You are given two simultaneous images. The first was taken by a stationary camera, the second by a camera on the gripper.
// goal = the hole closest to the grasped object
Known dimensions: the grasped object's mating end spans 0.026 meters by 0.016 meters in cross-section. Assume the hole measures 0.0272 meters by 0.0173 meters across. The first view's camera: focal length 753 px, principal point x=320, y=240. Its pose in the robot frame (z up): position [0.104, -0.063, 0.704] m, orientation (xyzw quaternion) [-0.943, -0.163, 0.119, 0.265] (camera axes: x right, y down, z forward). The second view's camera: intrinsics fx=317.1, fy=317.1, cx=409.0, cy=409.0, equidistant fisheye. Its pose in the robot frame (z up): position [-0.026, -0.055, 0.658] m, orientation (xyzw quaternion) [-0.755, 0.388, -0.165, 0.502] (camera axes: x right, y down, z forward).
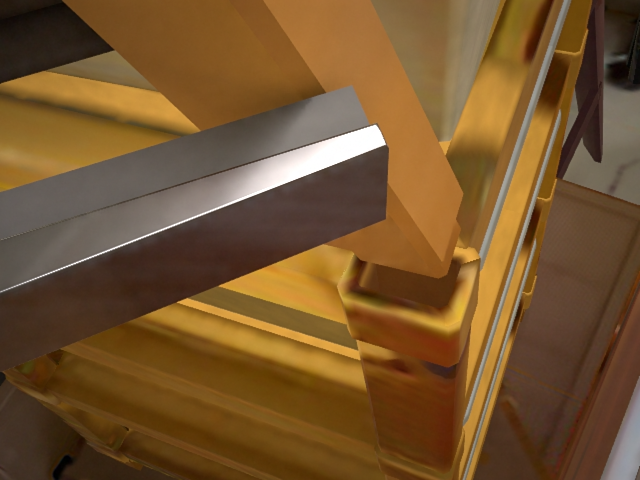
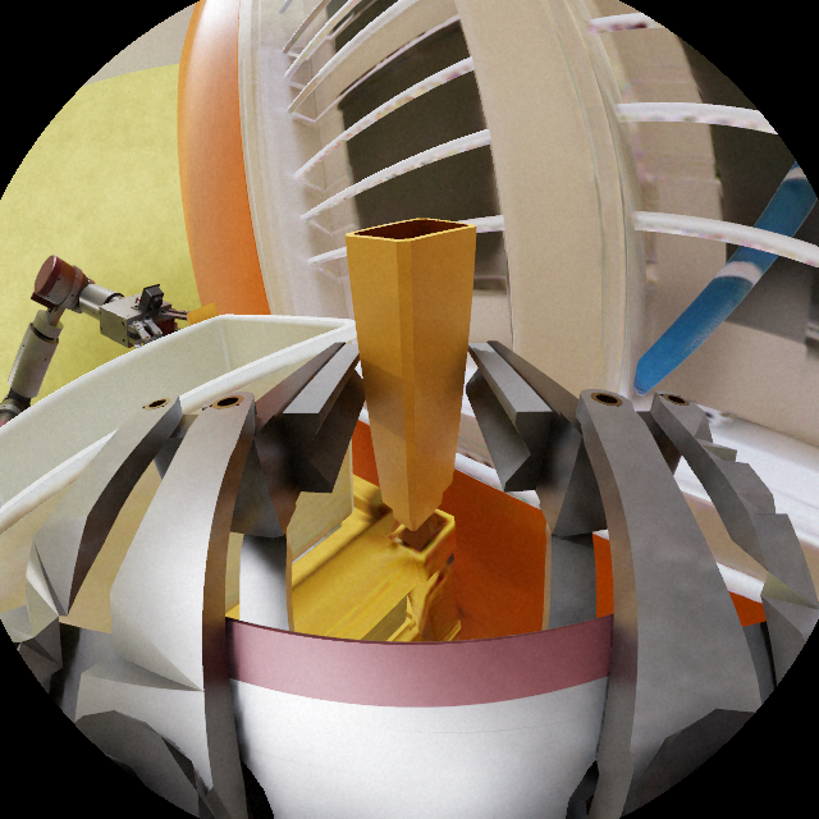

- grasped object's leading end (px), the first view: x=407, y=241
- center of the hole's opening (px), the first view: x=408, y=272
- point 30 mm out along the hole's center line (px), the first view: x=403, y=212
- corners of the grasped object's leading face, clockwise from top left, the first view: x=372, y=205, x=462, y=223, x=445, y=280, x=354, y=258
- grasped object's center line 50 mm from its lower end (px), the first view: x=347, y=161
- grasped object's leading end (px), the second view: x=418, y=508
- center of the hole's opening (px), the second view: x=421, y=528
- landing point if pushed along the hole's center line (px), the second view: x=421, y=527
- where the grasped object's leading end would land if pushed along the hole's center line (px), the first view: x=410, y=271
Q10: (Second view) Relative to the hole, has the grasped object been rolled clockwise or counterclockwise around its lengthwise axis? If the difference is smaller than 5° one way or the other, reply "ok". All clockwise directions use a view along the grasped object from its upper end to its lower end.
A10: ok
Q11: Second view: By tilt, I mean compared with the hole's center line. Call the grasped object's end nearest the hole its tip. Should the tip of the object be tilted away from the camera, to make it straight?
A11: No
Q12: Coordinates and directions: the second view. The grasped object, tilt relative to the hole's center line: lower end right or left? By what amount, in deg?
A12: left, 5°
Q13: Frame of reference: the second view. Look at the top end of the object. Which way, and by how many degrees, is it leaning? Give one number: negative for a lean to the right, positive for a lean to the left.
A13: -5°
